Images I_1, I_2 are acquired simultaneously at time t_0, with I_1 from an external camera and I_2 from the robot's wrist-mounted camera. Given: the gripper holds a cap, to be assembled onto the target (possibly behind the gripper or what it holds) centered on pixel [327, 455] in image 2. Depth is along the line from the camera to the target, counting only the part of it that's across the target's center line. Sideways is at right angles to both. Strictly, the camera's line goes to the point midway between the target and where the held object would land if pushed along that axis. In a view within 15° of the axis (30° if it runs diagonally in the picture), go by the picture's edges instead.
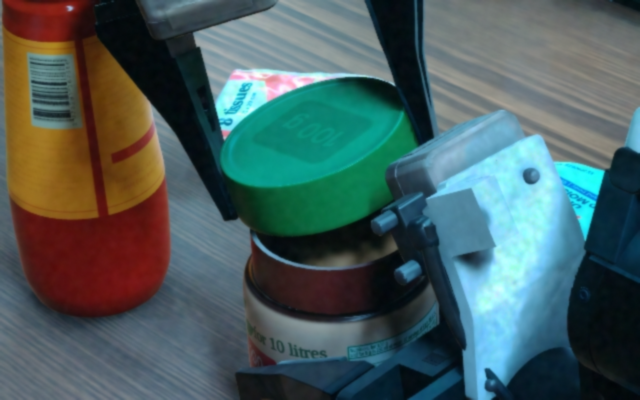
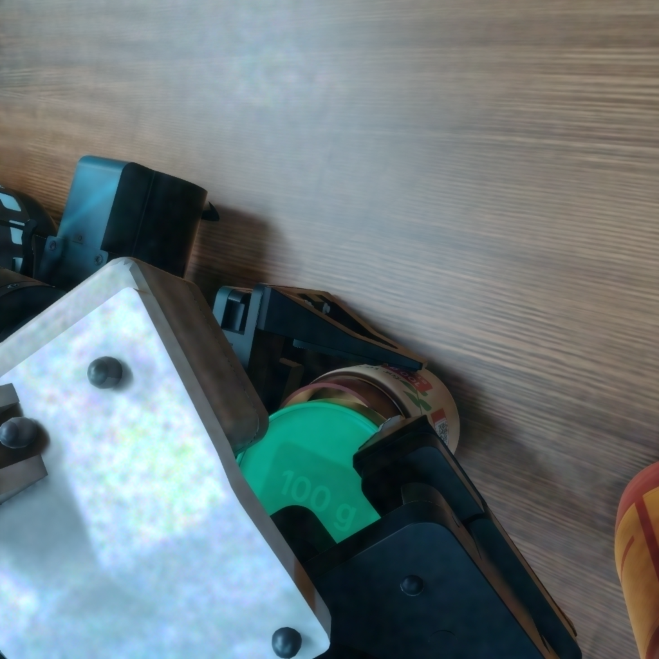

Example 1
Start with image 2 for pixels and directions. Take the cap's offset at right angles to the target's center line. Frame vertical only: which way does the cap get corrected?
Toward the top
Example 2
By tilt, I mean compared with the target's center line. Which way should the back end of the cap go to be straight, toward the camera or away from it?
Away from the camera, by 15°.
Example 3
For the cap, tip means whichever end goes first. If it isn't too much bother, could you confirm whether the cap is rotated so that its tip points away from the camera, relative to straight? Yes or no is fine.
Yes
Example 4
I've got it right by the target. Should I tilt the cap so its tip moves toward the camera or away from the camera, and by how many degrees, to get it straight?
Tip toward the camera, 15°
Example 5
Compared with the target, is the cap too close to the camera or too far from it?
Too close
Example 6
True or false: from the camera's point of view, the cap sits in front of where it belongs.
True
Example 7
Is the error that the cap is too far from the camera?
No
